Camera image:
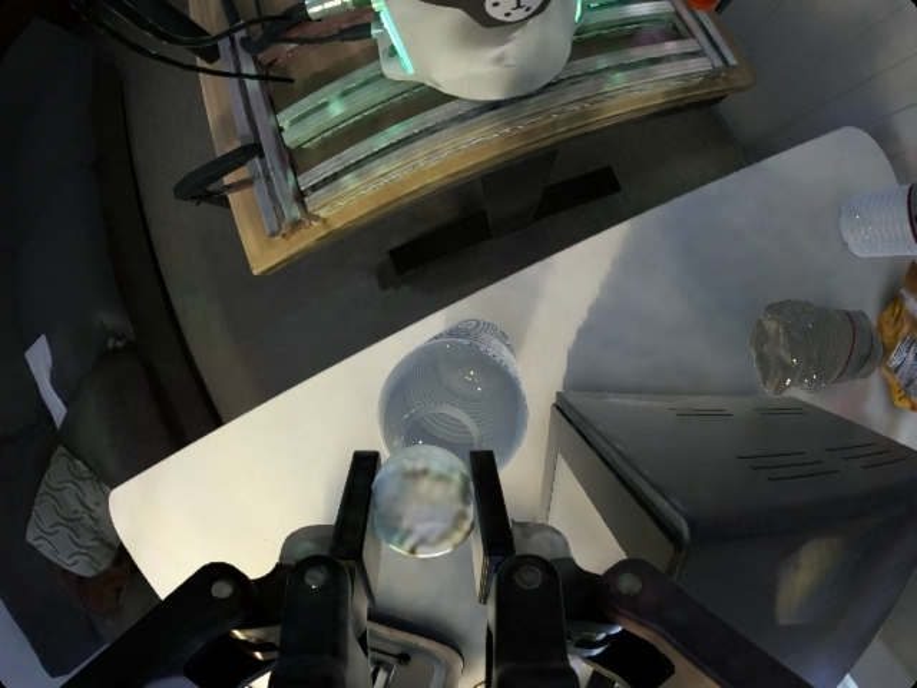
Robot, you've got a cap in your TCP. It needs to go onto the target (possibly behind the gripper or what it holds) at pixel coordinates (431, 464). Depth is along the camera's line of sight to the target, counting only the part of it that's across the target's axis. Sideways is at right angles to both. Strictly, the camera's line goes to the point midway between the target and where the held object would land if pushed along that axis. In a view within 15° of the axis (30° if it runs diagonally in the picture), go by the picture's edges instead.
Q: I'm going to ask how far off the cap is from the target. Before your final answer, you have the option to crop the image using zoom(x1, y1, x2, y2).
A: zoom(360, 400, 520, 560)
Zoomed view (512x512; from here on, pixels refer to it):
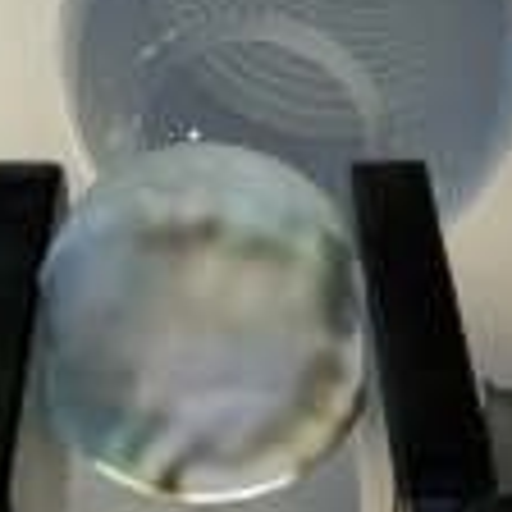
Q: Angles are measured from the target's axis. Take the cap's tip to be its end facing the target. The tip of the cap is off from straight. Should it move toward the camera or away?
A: toward
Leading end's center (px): (204, 293)
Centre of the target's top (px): (229, 205)
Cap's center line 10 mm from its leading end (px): (202, 338)
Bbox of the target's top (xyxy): [106, 87, 356, 314]
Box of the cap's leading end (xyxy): [47, 143, 362, 431]
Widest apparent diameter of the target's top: 254 px
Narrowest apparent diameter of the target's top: 222 px
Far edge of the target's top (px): (189, 304)
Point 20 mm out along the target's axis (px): (186, 307)
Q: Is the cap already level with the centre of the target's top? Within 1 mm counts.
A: No
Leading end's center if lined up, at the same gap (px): (202, 270)
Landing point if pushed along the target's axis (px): (231, 226)
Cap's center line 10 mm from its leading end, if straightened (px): (180, 353)
